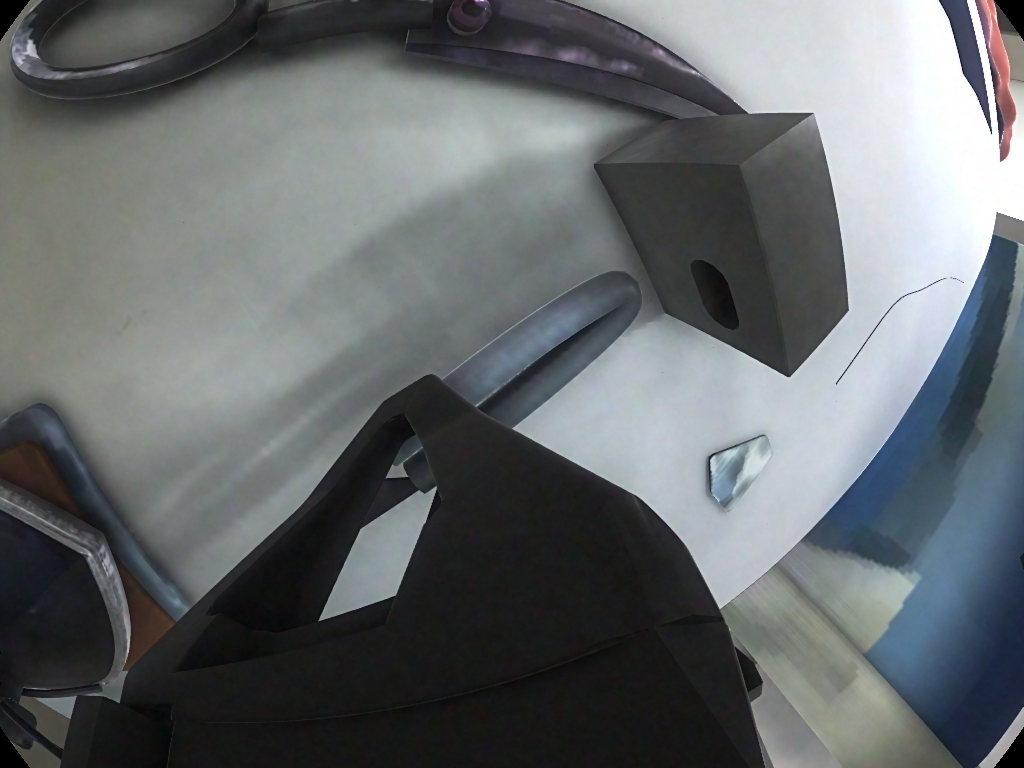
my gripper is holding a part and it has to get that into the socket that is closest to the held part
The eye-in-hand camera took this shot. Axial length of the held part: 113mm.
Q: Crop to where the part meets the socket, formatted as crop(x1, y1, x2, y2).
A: crop(460, 50, 890, 480)
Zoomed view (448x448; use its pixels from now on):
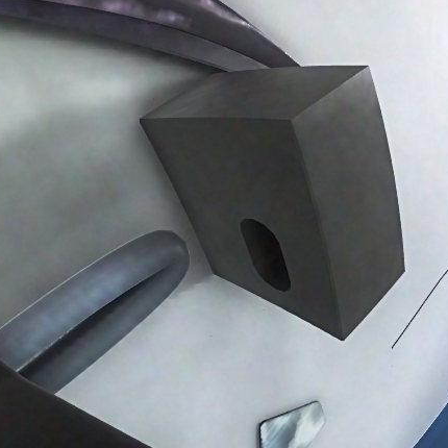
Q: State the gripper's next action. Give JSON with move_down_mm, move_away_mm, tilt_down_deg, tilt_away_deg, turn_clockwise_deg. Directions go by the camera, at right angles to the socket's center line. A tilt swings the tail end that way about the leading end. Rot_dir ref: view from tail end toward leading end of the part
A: {"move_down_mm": 15.6, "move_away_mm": 11.3, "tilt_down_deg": 0, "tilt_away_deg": 4, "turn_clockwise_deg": 0}
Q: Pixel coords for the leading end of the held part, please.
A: (183, 243)
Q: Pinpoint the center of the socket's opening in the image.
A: (265, 255)
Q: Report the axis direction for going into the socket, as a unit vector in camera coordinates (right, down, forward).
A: [0.79, -0.62, 0.00]
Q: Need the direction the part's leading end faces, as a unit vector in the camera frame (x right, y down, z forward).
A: [0.79, -0.61, 0.07]
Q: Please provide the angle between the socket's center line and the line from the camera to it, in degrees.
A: 61.4 degrees
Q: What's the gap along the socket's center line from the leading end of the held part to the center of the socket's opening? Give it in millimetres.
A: 22 mm
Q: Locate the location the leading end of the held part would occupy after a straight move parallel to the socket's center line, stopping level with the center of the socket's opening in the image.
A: (243, 195)
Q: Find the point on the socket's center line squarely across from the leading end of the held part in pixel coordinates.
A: (210, 303)
